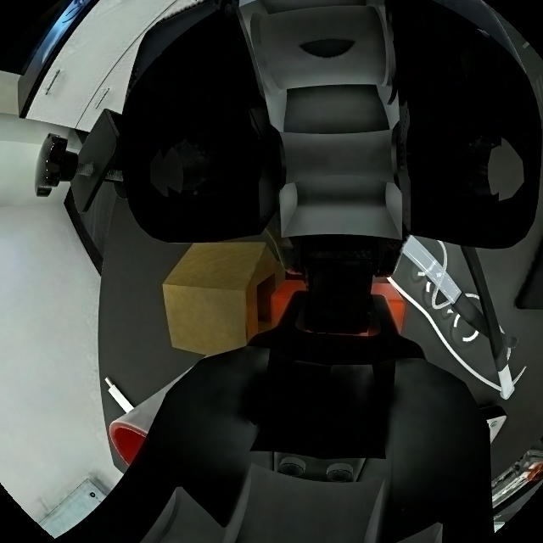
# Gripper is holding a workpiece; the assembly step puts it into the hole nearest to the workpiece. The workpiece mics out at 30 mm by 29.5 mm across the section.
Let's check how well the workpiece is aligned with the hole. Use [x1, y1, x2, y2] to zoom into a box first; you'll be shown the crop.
[220, 190, 410, 380]
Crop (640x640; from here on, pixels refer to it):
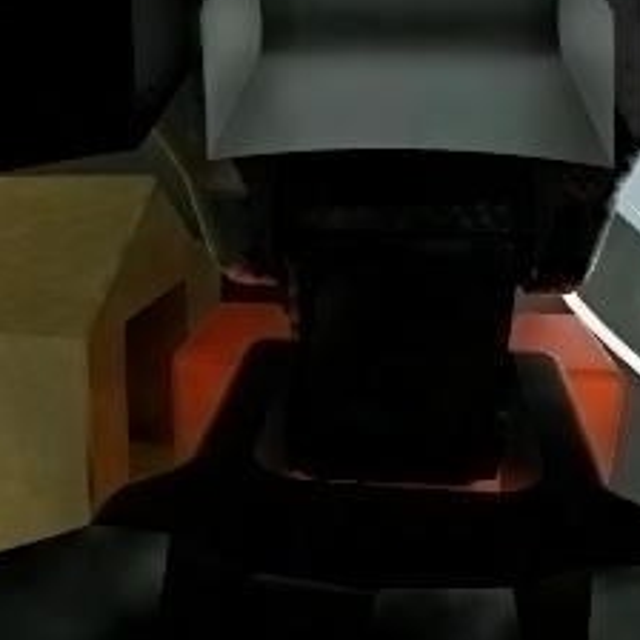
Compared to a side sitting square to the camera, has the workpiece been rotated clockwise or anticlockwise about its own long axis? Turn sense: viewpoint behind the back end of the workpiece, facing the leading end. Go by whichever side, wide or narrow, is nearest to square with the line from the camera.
anticlockwise
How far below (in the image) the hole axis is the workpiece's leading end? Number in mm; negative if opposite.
2.7
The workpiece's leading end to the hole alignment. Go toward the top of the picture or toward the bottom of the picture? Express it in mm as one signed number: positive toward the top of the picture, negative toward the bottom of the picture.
2.7
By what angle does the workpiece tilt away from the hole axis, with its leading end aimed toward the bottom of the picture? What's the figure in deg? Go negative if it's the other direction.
0
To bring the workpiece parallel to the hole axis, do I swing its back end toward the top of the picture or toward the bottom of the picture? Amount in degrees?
0°
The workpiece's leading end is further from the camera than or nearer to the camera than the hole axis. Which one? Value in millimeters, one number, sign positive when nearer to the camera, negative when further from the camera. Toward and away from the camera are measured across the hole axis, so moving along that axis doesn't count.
-4.4
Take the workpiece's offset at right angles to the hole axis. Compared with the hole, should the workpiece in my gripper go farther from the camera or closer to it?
It should go closer to the camera.
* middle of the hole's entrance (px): (161, 393)
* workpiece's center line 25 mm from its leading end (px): (358, 424)
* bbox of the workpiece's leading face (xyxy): [168, 299, 220, 542]
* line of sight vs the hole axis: 73°
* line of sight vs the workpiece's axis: 76°
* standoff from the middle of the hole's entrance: 5.1 mm
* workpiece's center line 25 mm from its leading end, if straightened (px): (358, 425)
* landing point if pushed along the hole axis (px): (167, 411)
